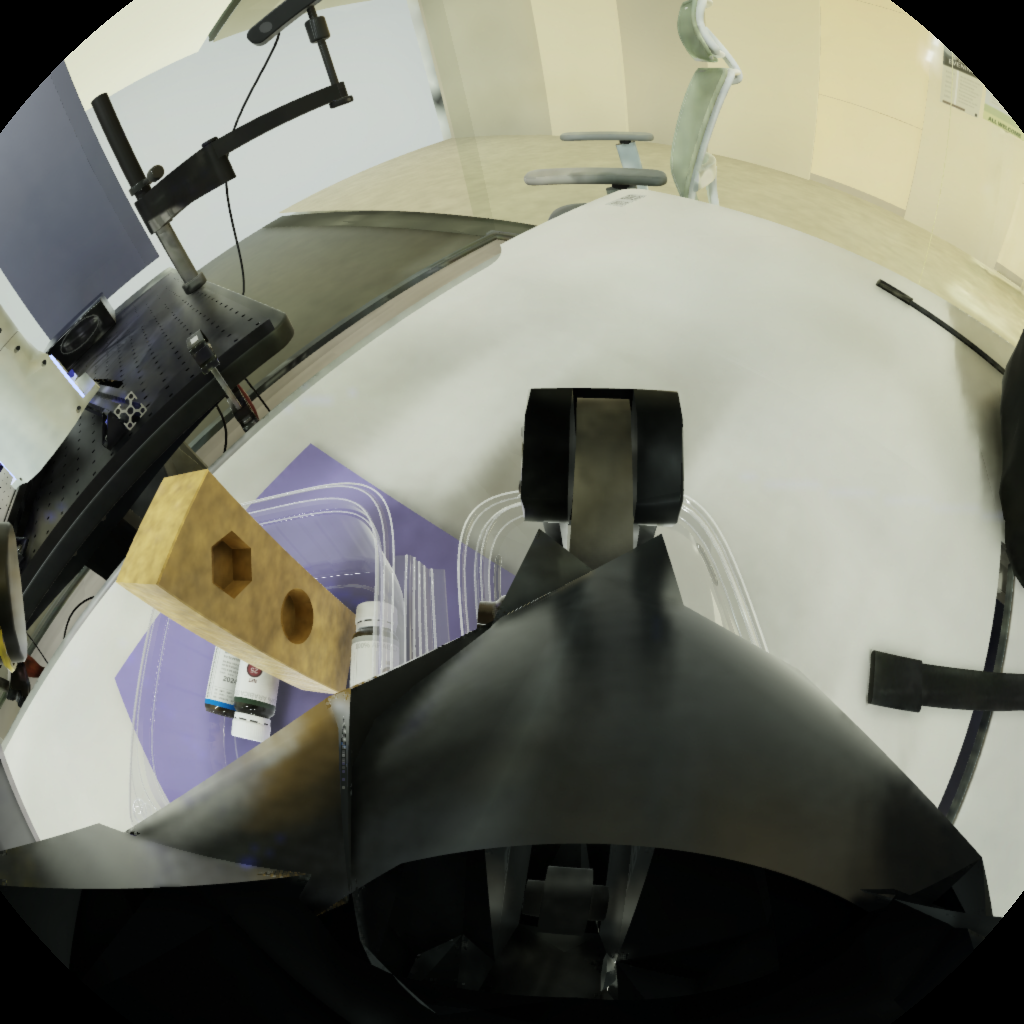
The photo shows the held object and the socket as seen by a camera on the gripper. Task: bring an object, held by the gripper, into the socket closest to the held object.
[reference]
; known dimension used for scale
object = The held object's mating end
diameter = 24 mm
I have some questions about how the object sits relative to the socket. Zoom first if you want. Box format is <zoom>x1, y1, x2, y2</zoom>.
<zoom>240, 490, 560, 810</zoom>
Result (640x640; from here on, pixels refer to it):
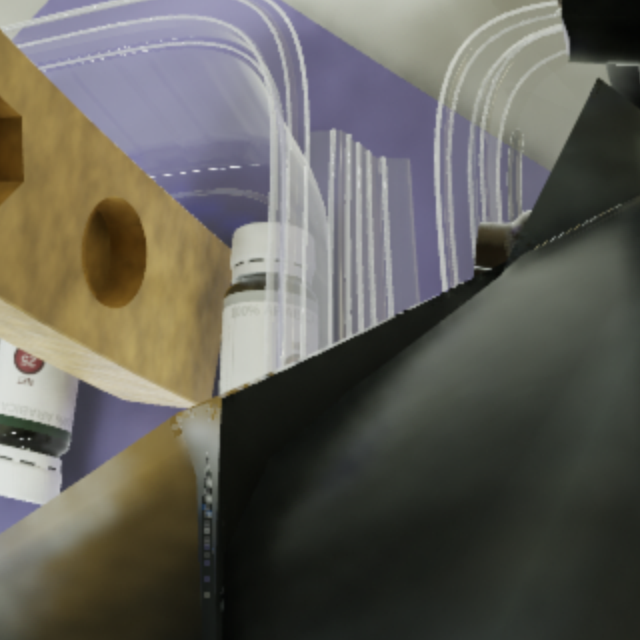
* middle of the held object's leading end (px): (478, 268)
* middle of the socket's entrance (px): (115, 252)
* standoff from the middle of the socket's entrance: 82 mm
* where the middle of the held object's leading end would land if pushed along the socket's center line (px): (127, 262)
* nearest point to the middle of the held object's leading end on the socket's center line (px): (472, 257)

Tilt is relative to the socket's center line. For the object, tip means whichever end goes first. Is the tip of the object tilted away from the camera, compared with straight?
No

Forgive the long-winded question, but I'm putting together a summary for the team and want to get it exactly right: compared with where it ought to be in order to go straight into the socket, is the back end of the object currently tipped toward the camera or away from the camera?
Away

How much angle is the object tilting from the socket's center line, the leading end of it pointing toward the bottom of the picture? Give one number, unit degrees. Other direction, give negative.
-4

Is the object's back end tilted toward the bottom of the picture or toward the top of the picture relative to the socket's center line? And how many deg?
down, 4 deg

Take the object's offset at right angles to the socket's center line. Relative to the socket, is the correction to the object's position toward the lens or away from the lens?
Toward the lens

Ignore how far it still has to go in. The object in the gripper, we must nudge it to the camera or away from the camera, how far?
To the camera, 4 mm.

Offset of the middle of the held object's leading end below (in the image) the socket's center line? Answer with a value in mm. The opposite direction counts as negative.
2
